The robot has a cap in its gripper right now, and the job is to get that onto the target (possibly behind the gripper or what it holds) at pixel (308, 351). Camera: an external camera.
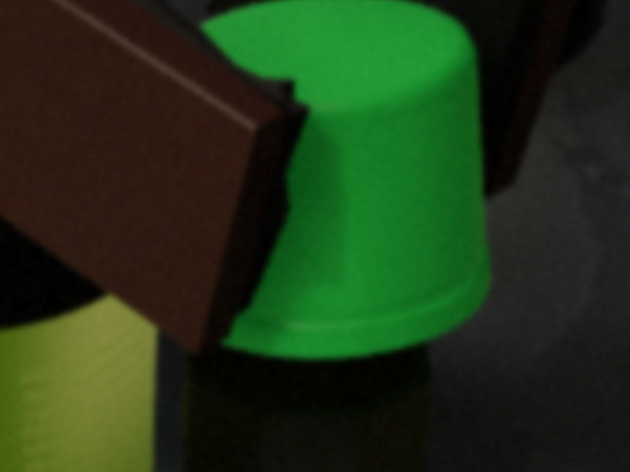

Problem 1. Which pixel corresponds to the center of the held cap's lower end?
(330, 287)
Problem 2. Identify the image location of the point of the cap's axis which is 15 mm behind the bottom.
(324, 144)
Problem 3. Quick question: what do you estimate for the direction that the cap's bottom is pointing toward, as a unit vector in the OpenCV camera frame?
[0.11, 0.88, 0.47]
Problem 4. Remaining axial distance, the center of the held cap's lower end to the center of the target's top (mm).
6.0 mm
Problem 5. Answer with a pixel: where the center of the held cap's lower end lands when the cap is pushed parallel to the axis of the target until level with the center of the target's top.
(326, 339)
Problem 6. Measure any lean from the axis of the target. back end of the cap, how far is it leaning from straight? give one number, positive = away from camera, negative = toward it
+5°
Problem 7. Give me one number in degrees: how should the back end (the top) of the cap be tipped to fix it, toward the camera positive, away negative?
+5°
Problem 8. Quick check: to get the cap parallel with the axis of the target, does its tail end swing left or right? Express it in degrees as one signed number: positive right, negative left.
6
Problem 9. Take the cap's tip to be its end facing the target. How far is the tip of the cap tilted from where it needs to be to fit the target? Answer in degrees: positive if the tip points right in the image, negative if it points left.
+6°
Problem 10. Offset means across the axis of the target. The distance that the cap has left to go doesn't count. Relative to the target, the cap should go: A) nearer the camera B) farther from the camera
A
